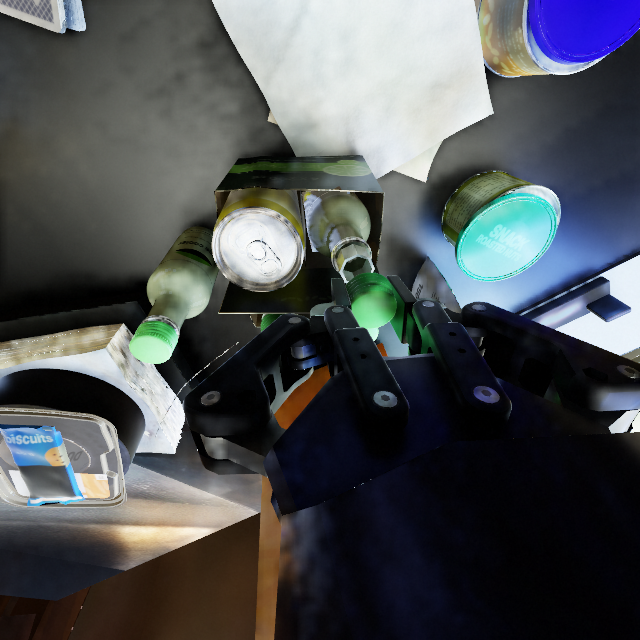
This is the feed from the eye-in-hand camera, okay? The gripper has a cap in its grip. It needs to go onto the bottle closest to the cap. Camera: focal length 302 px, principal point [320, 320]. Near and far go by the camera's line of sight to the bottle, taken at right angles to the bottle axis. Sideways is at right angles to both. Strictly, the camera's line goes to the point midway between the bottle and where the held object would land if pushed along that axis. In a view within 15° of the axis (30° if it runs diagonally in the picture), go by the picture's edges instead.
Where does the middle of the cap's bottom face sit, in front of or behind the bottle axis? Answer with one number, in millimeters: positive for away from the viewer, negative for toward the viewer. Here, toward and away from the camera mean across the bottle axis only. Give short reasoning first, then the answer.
Leading end at [366, 291], bottle at [357, 270]
Gap along the axis ≈ 19.3 mm
Pushed straight on, it lands at [359, 273]
Its miss has a component of 3.6 px away from the viewer
Scale that way ≈ 1.47 px/mm
Offset = 3.6 / 1.47 = 2.4 mm
=> 2.4
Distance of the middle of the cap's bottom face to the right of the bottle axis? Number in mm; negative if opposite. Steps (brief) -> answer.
Leading end at [366, 291], bottle at [357, 270]
Gap along the axis ≈ 19.3 mm
Pushed straight on, it lands at [359, 273]
Its miss has a component of 0.6 px to the right
Scale that way ≈ 1.74 px/mm
Offset = 0.6 / 1.74 = 0.3 mm
=> 0.3
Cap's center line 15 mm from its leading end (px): [371, 308]
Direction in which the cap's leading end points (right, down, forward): [-0.05, -0.66, 0.75]
